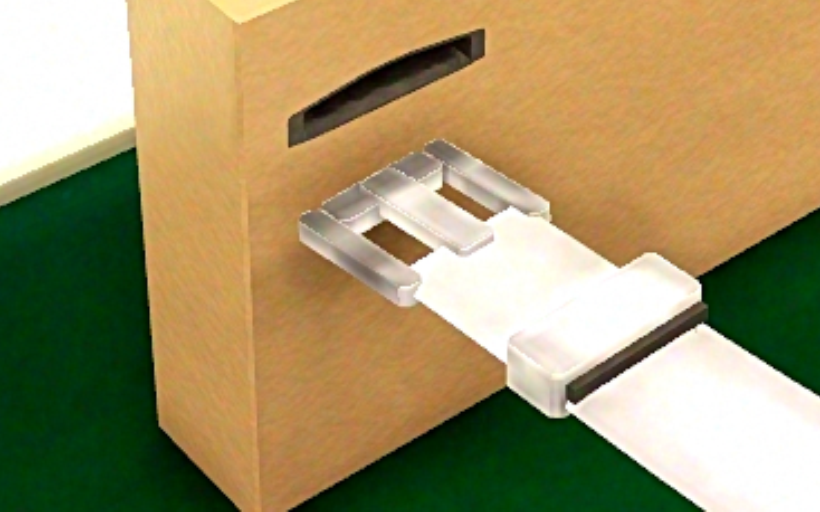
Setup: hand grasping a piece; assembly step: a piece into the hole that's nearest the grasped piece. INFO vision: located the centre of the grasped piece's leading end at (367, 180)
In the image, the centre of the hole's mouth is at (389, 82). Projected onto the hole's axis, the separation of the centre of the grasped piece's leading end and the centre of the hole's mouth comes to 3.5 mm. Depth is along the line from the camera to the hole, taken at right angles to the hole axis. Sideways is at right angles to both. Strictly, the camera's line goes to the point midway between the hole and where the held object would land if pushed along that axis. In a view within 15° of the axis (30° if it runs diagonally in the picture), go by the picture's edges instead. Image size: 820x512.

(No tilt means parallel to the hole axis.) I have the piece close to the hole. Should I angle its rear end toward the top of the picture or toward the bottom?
Bottom

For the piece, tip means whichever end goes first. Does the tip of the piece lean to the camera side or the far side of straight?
It leans to the far side, by 4°.

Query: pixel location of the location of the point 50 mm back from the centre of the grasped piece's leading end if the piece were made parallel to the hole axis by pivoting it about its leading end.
(688, 453)

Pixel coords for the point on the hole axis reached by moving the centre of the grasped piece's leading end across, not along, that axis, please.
(409, 98)

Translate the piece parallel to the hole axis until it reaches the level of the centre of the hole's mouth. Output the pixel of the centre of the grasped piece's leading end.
(347, 163)

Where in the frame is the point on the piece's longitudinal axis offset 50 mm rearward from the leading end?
(700, 408)

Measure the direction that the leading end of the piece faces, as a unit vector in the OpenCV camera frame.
[-0.68, -0.39, 0.62]

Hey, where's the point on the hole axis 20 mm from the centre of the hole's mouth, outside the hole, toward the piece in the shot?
(509, 179)

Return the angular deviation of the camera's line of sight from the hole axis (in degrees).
51°
